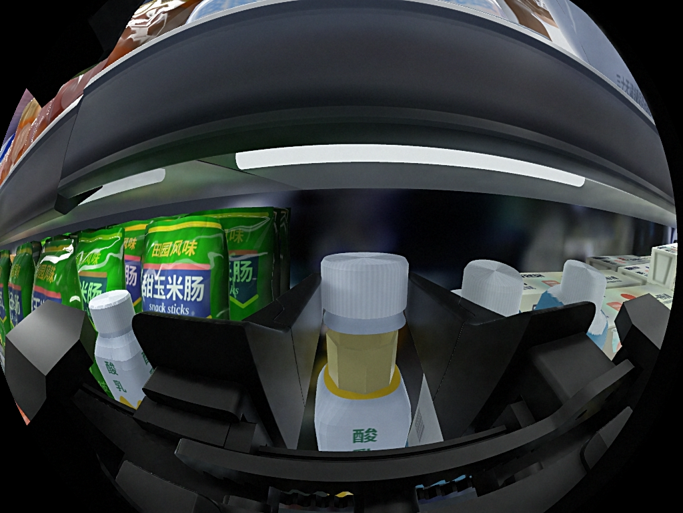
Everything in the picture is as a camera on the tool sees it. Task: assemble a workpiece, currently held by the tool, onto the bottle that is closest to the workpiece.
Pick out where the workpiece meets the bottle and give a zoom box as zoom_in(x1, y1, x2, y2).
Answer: zoom_in(290, 230, 440, 380)
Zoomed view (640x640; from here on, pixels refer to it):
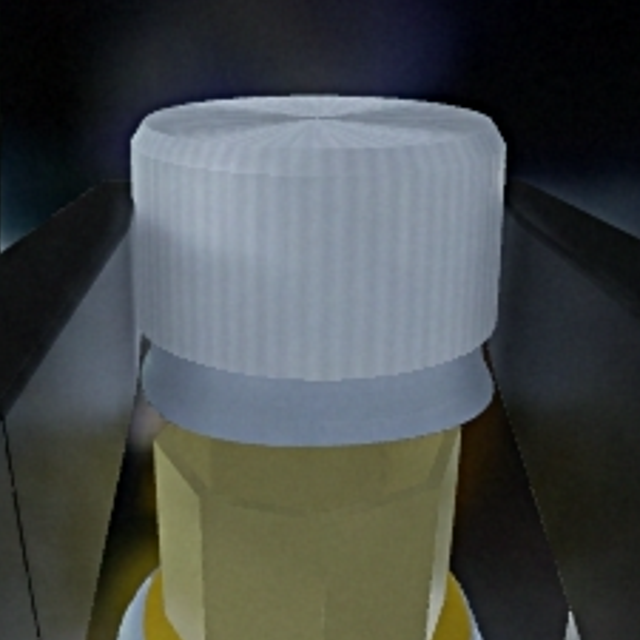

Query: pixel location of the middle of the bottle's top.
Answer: [309, 436]

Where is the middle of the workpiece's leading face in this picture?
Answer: [315, 369]

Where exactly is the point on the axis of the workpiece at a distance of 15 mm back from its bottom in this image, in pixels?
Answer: [317, 230]

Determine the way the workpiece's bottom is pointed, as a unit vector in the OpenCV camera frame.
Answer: [0.01, 0.99, 0.14]

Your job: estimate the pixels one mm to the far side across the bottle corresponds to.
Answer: 4.9

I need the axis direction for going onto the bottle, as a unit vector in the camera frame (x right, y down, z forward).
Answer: [0.02, 0.98, 0.21]

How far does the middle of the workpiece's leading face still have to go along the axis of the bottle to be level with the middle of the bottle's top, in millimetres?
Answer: 5.0 mm

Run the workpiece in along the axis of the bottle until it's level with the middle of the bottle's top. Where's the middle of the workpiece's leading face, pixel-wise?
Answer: [314, 411]

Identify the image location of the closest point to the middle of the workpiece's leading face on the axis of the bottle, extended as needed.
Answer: [310, 393]

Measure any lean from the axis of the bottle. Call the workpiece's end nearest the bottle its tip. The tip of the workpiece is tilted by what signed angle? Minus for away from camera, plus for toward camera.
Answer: +4°

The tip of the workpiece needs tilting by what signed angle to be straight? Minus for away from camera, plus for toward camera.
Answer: -4°

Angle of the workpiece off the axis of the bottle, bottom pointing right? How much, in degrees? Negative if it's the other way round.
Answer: 0

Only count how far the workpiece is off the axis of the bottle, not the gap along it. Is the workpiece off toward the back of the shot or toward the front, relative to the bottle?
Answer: Toward the back

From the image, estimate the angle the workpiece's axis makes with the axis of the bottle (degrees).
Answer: 4
